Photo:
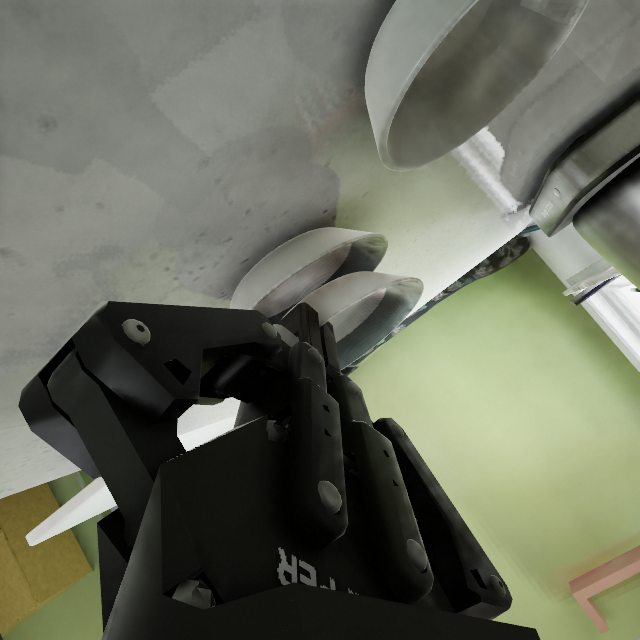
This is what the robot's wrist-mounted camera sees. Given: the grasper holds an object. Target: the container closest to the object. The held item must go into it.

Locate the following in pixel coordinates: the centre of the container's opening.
(309, 300)

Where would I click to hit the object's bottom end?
(319, 310)

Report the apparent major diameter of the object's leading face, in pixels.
123 px

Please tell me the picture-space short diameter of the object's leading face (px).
40 px

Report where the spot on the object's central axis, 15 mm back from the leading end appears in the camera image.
(337, 336)

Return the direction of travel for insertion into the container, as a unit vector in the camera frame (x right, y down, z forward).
[-0.57, -0.80, 0.21]

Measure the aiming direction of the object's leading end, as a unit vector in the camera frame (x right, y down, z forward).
[-0.55, -0.78, 0.30]

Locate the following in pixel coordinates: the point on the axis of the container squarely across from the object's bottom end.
(316, 310)

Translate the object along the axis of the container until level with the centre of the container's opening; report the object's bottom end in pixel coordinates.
(312, 300)

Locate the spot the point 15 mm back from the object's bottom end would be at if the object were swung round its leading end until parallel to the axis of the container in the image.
(338, 336)

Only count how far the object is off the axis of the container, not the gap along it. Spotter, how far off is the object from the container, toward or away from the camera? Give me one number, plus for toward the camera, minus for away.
-3.8 mm

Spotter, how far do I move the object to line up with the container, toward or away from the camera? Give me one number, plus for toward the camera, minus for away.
+3.8 mm

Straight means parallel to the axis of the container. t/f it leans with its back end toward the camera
true

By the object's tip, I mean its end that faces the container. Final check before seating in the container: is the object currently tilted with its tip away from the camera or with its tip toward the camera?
It is tilted with its tip 6° away from the camera.

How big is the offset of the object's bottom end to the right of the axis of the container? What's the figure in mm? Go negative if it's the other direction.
1.2
